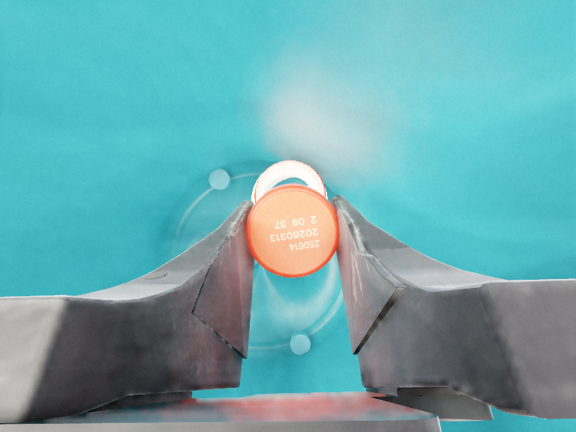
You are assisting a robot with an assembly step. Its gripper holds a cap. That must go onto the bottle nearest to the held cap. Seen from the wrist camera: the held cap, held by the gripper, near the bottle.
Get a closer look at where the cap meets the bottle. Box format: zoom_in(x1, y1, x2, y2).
zoom_in(190, 80, 390, 280)
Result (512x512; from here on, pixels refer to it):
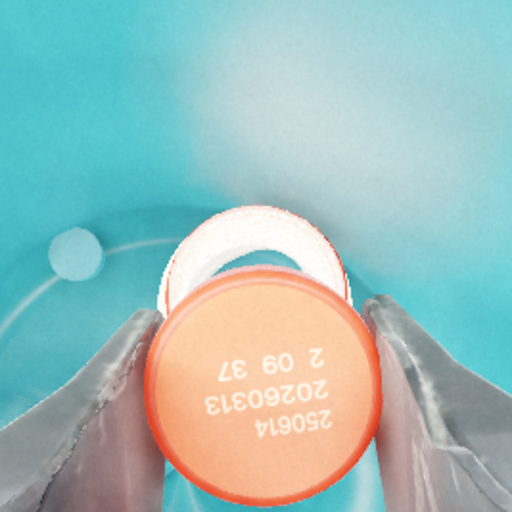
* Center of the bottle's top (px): (256, 294)
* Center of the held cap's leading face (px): (262, 379)
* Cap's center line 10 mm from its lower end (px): (263, 391)
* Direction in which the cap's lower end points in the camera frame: [0.00, -0.16, 0.99]
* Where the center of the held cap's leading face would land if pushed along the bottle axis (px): (260, 373)
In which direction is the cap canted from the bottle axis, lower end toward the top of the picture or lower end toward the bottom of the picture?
Up
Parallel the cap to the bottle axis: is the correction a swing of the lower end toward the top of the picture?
No
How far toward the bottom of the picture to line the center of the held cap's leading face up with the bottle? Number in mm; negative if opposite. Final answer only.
-16
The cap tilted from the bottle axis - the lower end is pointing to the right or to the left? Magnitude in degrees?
0°
